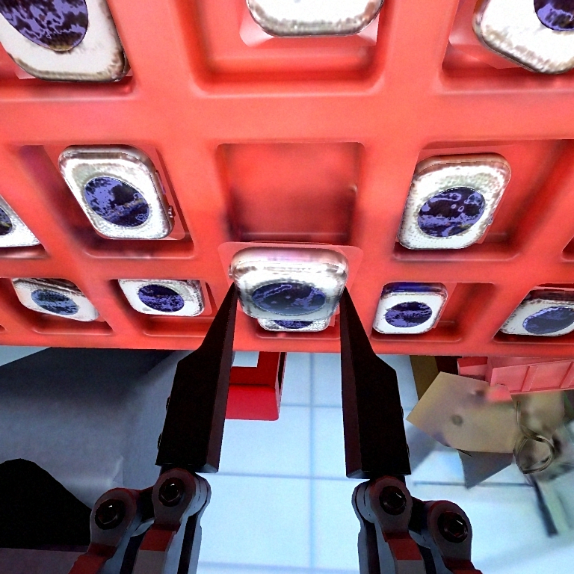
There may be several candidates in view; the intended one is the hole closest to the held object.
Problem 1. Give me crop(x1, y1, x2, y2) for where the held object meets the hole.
crop(120, 100, 410, 390)
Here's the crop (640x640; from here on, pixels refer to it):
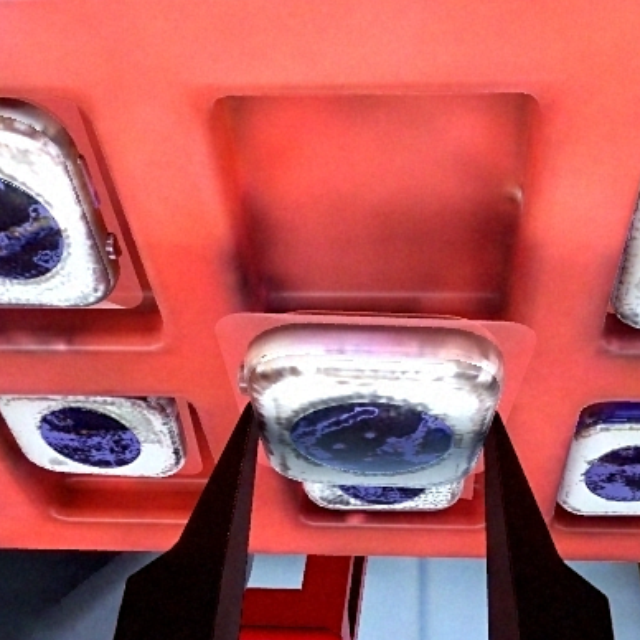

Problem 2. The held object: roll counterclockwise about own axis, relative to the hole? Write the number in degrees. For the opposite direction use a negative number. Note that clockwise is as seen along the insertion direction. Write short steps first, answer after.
Across its leading end, its midline runs from [257, 382] to [491, 390]
Matched to the hole, that would run from [258, 386] to [492, 387]
So it's rolled about 4° clockwise
Answer: -4

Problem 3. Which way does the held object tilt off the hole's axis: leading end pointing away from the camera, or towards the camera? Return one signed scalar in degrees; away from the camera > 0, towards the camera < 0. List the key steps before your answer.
Leading end at [373, 386]
10 mm back along its center line: [372, 441]
If it were straight, that would be at [371, 434]
The difference has a component of 7.5 px away from the camera
At about 3.8 px/mm, that's 7.5 / 3.8 = 2.0 mm
Its back end leans asin(2.0 / 10) = 12° that way, so its leading end points towards the camera
Answer: -12

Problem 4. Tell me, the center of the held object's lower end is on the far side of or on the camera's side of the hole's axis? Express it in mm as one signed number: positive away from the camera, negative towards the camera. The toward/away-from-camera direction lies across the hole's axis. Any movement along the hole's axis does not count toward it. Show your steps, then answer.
Leading end at [373, 386], hole at [377, 240]
Gap along the axis ≈ 30.9 mm
Pushed straight in, it lands at [380, 265]
Its miss has a component of 24.8 px away from the camera
Scale that way ≈ 4.21 px/mm
Offset = 24.8 / 4.21 = 5.9 mm
Answer: 5.9

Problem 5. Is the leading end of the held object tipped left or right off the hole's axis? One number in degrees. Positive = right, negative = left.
-1

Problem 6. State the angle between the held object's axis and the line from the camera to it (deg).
60°

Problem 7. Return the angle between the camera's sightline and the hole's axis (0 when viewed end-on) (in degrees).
38°

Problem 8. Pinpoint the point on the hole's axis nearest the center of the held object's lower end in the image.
[371, 362]
